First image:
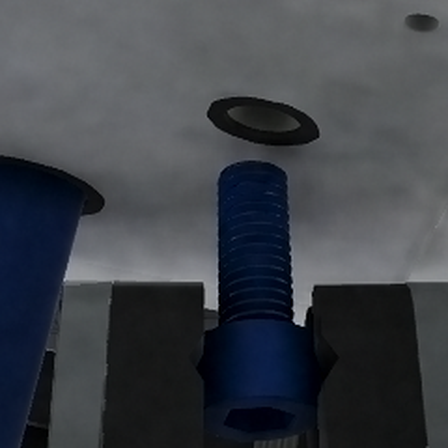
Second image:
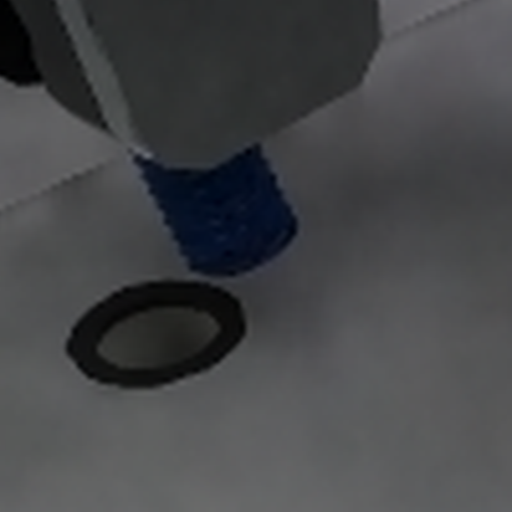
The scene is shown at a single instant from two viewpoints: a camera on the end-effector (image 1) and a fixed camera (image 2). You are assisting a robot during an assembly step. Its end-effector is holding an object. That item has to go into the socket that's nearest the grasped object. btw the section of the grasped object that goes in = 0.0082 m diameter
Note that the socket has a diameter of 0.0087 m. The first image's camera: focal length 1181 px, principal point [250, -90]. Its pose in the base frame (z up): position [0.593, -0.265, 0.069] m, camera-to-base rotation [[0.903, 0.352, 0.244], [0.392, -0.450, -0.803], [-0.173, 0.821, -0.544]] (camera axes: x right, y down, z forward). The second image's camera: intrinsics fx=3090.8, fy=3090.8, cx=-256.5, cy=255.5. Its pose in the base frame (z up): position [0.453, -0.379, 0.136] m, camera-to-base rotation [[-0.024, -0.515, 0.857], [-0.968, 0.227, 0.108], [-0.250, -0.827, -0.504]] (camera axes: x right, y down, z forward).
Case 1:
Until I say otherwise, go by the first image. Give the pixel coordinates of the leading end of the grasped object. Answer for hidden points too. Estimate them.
[252, 176]
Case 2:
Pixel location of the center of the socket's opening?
[262, 122]
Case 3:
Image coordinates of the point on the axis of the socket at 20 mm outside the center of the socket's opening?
[230, 298]
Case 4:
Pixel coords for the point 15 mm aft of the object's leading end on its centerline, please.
[255, 298]
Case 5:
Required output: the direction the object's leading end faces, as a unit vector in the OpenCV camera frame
[-0.02, -0.73, 0.68]
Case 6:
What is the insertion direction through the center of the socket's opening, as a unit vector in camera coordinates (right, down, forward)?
[0.17, -0.82, 0.54]
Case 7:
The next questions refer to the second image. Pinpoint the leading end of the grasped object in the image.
[243, 247]
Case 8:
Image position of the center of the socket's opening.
[156, 332]
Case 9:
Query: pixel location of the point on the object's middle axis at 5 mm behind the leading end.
[214, 189]
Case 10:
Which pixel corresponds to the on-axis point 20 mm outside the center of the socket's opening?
[101, 88]
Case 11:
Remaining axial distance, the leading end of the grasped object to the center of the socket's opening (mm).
3.6 mm
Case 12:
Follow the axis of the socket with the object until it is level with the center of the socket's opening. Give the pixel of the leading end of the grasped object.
[252, 289]
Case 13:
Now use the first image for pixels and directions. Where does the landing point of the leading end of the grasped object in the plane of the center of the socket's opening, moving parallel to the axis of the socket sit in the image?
[257, 148]
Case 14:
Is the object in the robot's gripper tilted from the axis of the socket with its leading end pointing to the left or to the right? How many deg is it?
11° left
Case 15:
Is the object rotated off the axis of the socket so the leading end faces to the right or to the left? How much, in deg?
11° left
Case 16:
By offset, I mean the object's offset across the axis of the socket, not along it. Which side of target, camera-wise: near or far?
Far.
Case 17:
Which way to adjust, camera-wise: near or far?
Near.
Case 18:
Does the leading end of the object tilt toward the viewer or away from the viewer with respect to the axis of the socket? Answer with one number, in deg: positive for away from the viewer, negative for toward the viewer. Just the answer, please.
+10
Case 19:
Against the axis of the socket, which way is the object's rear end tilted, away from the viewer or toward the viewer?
toward
